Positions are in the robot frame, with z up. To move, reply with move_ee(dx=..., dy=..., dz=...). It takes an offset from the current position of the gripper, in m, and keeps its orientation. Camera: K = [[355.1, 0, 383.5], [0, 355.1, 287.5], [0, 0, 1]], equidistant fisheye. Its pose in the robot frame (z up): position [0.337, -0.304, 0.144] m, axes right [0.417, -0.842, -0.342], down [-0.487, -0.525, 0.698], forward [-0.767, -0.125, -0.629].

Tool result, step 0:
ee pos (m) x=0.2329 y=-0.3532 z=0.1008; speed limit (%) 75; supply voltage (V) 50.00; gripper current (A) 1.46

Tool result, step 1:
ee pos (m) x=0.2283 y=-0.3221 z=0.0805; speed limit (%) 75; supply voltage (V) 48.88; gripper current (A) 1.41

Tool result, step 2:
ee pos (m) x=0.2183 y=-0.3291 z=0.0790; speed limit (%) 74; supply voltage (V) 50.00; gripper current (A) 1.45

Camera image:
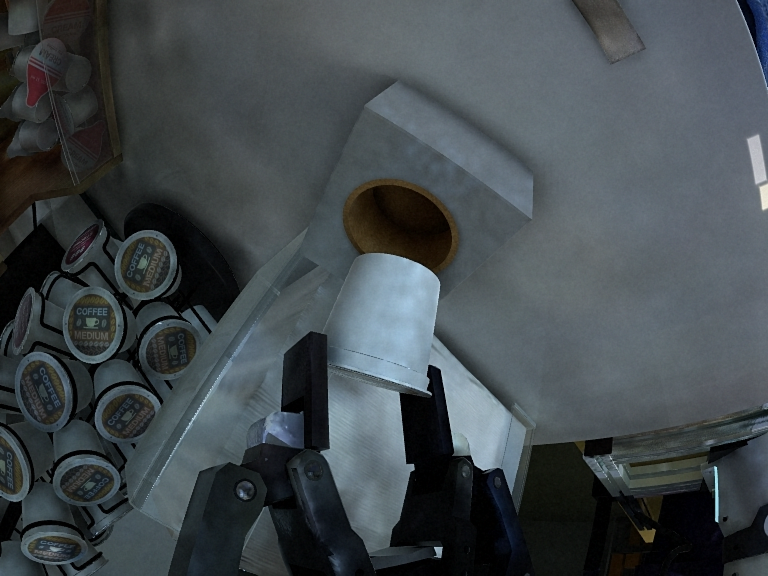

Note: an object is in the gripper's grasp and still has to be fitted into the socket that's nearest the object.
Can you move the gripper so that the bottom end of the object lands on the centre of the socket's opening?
move_ee(dx=0.0127, dy=0.0089, dz=-0.0075)

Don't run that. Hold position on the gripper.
move_ee(dx=0.0000, dy=0.0000, dz=0.0000)
